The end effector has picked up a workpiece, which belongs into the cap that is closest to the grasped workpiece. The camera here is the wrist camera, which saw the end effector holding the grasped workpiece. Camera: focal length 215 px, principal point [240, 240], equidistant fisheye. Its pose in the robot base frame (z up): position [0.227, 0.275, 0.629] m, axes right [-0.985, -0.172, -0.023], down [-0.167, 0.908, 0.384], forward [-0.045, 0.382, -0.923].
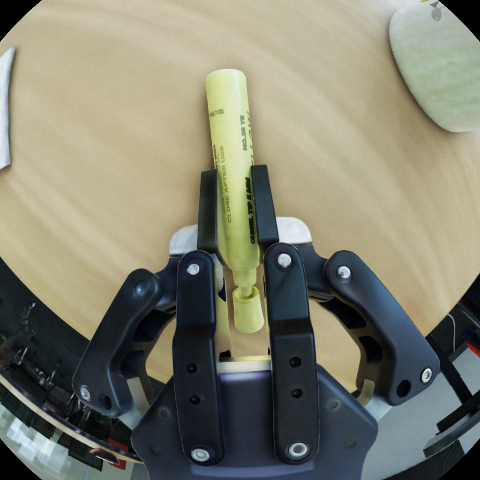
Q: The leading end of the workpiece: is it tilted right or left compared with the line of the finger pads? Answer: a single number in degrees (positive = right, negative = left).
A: -1

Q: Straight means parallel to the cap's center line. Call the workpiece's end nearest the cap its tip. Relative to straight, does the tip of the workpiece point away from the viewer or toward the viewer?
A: toward

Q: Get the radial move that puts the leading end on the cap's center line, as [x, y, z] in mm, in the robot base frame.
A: [0.9, 0.3, -6.9]

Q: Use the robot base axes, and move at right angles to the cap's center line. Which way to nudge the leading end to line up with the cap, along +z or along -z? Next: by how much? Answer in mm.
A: -z, 7 mm

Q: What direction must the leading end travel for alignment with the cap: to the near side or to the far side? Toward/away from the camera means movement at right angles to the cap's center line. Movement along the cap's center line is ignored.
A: Far side

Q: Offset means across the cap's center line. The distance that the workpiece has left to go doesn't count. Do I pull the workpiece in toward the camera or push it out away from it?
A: Push it out away from the camera, 7 mm.

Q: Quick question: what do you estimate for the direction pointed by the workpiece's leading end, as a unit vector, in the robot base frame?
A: [-0.26, 0.96, 0.07]

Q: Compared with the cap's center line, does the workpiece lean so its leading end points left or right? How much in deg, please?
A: Left, 1°

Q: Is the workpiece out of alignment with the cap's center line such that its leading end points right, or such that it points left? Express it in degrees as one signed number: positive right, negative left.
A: -1
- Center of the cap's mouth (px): [245, 292]
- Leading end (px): [246, 296]
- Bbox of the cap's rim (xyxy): [234, 286, 256, 299]
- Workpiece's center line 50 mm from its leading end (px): [237, 202]
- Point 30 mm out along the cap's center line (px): [239, 244]
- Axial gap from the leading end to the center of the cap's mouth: 3 mm
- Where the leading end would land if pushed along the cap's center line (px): [247, 300]
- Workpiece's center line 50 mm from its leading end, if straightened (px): [235, 204]
